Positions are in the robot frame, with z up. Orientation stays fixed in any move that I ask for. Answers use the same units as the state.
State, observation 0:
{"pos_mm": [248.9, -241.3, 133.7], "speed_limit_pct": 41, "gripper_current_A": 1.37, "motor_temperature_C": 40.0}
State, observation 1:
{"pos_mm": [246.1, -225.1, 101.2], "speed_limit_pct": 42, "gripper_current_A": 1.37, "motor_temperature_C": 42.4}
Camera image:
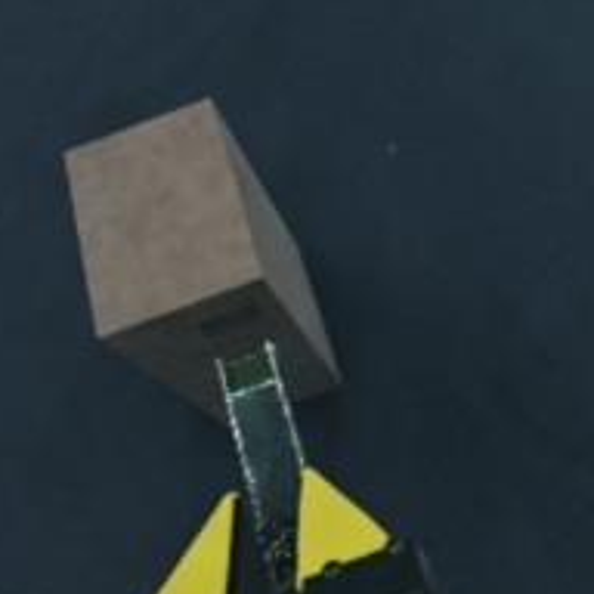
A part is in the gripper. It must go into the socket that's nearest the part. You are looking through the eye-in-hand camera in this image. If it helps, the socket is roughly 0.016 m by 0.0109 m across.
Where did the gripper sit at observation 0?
[248.9, -241.3, 133.7]

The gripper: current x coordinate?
246.1
